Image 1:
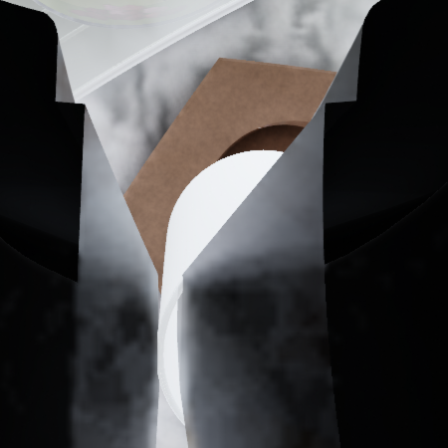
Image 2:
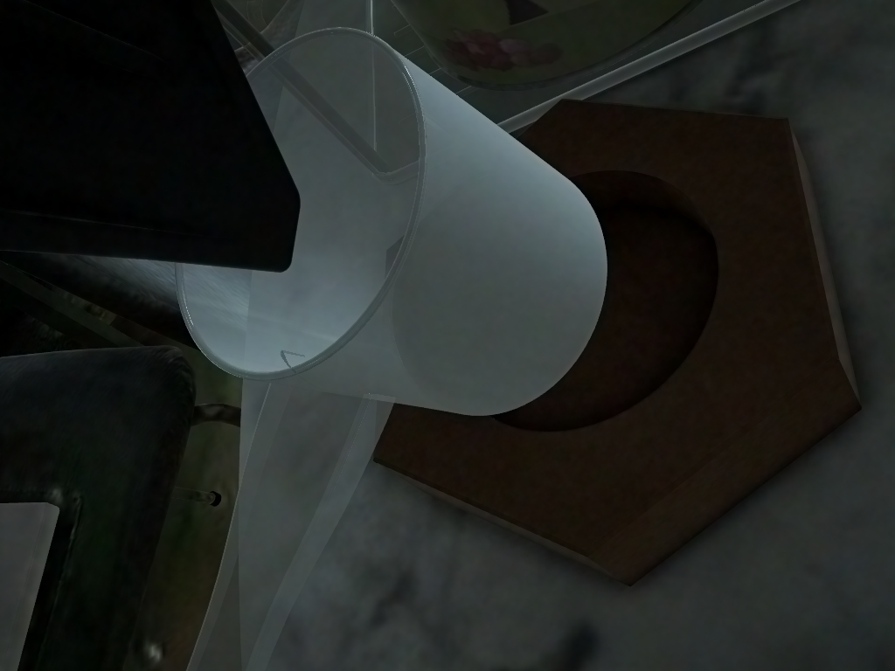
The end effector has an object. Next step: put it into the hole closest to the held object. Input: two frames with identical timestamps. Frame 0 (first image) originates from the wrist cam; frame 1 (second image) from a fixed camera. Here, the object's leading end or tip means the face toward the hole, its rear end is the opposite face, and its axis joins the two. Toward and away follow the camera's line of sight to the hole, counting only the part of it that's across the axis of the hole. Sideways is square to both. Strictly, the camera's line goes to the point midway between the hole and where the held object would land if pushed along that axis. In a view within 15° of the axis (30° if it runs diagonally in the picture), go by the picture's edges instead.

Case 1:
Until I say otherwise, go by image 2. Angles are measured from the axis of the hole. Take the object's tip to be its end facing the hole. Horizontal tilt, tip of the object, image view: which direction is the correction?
Left
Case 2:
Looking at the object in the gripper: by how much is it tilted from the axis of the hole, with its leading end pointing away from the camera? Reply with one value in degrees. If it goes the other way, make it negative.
+8
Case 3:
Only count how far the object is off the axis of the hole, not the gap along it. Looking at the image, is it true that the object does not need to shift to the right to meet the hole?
No
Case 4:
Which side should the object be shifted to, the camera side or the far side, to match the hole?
The camera side, 6.9 mm.
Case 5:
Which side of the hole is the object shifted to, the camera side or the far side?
The far side, 6.9 mm.
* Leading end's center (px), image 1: [258, 238]
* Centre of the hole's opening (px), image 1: [295, 218]
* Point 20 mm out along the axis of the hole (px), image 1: [317, 227]
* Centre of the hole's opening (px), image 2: [571, 293]
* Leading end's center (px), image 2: [494, 288]
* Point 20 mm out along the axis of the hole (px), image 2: [518, 231]
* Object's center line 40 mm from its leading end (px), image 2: [332, 217]
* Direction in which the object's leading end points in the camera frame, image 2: [0.59, 0.20, 0.78]
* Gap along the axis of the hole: 6.2 mm
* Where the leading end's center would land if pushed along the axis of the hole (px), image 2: [511, 306]
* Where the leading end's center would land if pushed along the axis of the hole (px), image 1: [254, 235]
